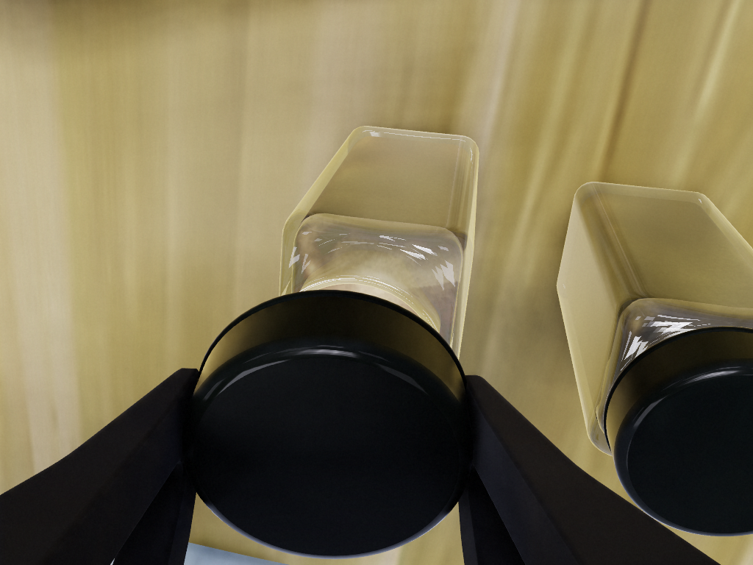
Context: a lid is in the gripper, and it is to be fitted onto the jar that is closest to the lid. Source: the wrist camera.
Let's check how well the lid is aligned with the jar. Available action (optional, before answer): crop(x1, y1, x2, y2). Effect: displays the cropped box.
crop(160, 95, 630, 565)
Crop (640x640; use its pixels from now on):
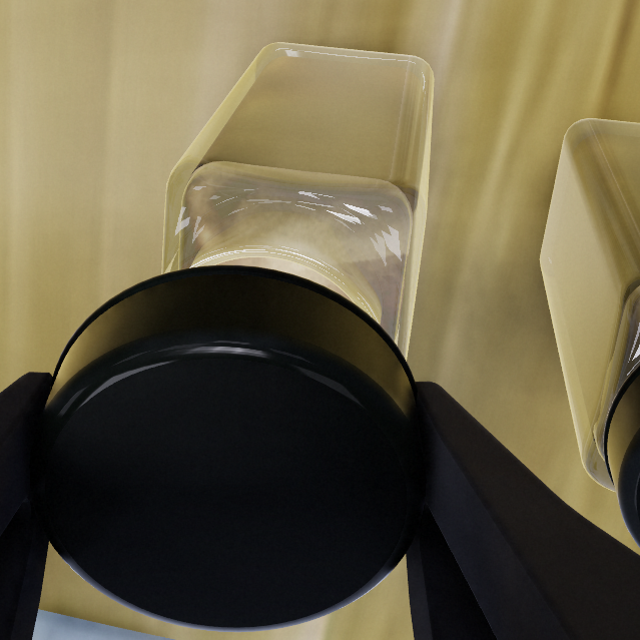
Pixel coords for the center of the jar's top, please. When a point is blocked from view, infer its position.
(266, 358)
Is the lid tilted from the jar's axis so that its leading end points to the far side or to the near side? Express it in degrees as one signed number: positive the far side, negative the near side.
-1
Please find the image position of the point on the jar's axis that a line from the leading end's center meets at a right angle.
(232, 467)
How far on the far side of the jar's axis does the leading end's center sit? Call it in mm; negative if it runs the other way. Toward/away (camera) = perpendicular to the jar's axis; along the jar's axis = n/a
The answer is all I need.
-7
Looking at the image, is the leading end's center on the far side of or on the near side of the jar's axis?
Near side
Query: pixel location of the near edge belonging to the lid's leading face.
(284, 269)
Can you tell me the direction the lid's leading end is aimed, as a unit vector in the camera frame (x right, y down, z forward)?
[0.02, -0.49, 0.87]
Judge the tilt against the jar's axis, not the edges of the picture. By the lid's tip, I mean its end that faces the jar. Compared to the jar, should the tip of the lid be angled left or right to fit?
Right.
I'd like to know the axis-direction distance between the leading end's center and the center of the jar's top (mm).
25
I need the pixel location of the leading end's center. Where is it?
(235, 422)
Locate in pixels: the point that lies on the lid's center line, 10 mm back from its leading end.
(228, 481)
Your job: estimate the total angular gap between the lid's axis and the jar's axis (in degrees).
8
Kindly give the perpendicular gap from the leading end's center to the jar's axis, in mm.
7
